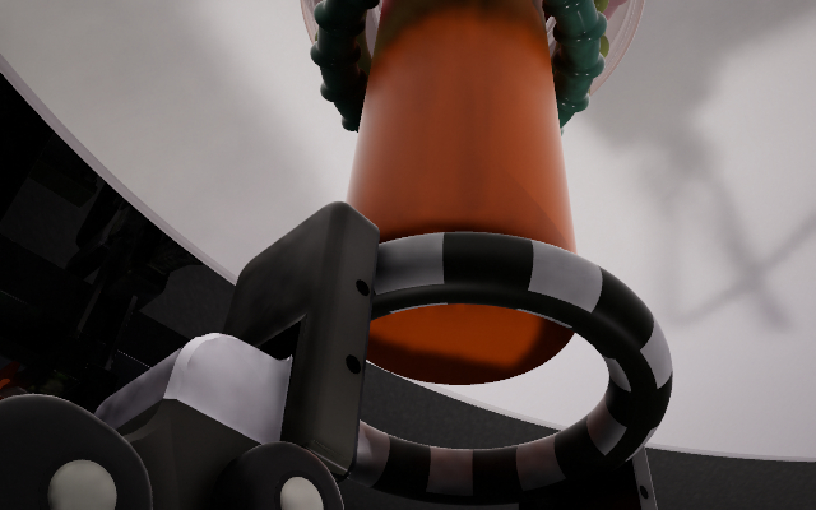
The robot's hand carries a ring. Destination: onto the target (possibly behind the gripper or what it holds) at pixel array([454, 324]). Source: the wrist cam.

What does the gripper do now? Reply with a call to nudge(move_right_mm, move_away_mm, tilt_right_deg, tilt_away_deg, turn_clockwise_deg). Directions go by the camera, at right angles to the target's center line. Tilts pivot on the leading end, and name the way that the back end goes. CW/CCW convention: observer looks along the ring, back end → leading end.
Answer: nudge(-1.7, -3.0, 0, 4, 0)
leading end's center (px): (464, 363)
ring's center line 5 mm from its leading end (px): (464, 389)
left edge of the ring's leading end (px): (282, 357)
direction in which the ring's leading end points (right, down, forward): [0.06, -0.69, 0.72]
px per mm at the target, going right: 6.4
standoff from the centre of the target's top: 5 mm
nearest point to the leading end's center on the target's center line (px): (453, 351)
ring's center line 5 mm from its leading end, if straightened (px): (464, 390)
